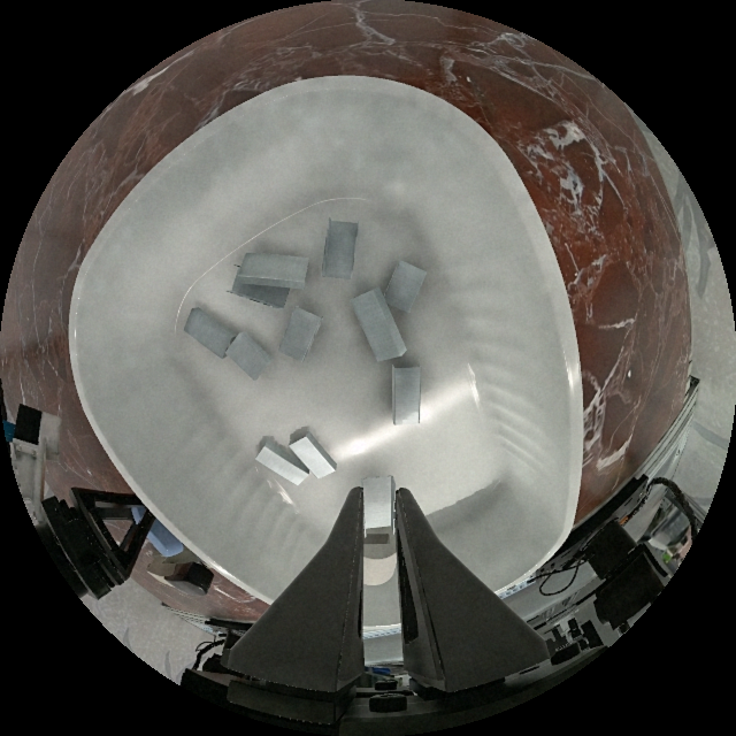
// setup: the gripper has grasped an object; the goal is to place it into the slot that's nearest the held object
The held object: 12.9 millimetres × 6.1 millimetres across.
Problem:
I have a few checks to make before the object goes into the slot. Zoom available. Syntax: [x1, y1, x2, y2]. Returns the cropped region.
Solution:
[290, 440, 440, 590]
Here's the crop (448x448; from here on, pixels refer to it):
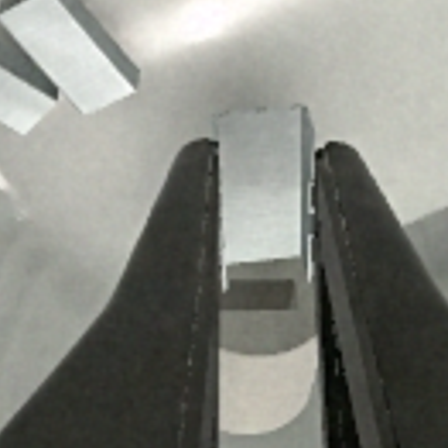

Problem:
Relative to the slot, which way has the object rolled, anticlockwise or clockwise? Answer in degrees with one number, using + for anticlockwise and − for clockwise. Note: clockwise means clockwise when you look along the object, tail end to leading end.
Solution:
+4
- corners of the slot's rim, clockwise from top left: (216, 280), (295, 279), (298, 309), (217, 310)
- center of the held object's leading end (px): (265, 271)
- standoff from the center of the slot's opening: 15.8 mm

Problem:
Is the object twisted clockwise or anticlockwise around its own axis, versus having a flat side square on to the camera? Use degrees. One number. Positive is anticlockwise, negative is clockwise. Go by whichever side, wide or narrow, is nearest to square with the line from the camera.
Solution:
+7
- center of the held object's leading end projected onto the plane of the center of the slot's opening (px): (257, 325)

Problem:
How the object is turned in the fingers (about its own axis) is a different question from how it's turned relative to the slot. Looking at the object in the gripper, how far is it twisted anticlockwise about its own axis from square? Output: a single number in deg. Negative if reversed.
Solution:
+6

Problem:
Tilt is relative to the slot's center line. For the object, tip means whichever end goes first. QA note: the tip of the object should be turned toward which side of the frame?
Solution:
Left

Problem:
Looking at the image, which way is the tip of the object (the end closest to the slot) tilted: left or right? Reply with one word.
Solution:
right

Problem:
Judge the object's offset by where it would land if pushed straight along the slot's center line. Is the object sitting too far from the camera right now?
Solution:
No

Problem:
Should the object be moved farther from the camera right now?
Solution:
Yes

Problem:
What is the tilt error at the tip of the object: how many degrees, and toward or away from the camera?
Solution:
5° toward the camera

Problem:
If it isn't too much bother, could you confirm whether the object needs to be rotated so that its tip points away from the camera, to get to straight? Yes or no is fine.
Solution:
Yes

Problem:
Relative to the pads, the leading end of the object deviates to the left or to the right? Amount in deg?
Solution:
0°
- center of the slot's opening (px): (256, 295)
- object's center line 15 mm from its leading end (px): (263, 202)
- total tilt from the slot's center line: 7°
